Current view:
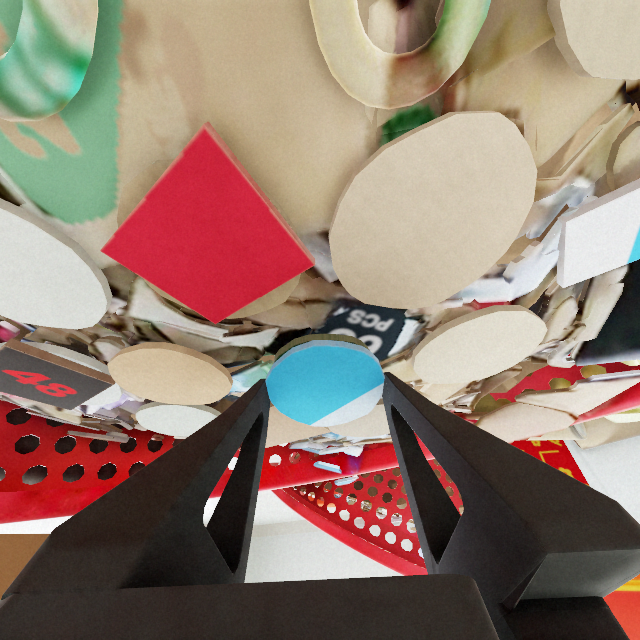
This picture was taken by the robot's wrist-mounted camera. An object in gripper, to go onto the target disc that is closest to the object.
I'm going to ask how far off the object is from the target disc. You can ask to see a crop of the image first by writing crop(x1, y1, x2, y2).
crop(250, 290, 450, 490)
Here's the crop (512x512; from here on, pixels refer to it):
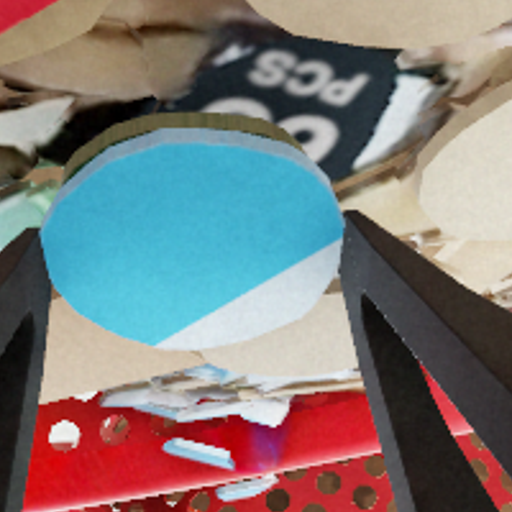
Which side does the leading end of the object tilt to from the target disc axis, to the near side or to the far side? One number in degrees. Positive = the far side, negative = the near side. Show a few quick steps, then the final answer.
If it were straight, the object would be seen about 62° from end-on
It's seen about 47° from end-on
Its rear end leans 62 - 47 = 15° to the near side, so its leading end points to the far side
=> +15
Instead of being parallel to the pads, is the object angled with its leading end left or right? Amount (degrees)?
Can't tell exactly from this view: probably between 13° left and 19° right. A closer look or another angle would help.
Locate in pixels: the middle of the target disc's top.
(190, 207)
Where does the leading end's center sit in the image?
(193, 242)
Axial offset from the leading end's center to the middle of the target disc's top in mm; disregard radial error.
8.1 mm
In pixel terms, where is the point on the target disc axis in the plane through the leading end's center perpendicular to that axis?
(192, 244)
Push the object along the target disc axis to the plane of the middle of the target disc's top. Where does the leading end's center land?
(190, 205)
